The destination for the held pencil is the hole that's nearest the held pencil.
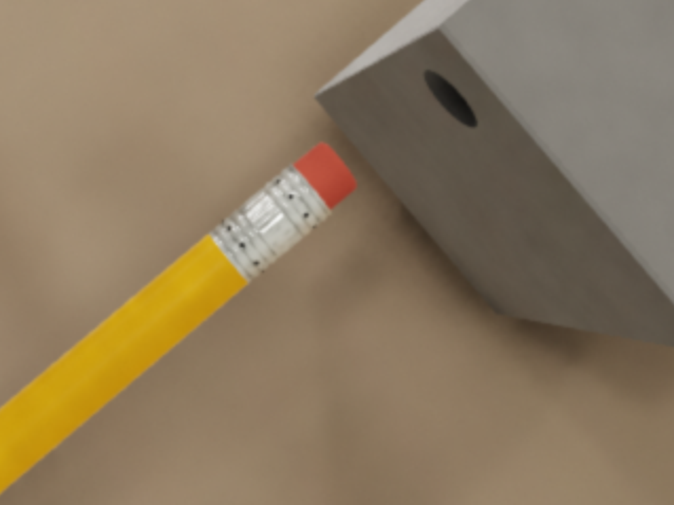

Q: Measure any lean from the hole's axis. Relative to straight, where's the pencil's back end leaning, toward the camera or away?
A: It's leaning away from the camera.
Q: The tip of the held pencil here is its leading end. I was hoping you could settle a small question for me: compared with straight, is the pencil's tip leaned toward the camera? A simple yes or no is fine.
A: Yes
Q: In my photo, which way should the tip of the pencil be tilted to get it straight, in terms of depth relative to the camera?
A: Away from the camera
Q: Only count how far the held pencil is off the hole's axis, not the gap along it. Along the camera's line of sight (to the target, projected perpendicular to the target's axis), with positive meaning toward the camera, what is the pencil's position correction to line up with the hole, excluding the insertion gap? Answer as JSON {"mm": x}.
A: {"mm": 4.4}
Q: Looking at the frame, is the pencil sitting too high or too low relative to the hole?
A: Too high
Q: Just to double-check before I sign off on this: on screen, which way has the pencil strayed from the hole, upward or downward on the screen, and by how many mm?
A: Upward, 2.7 mm
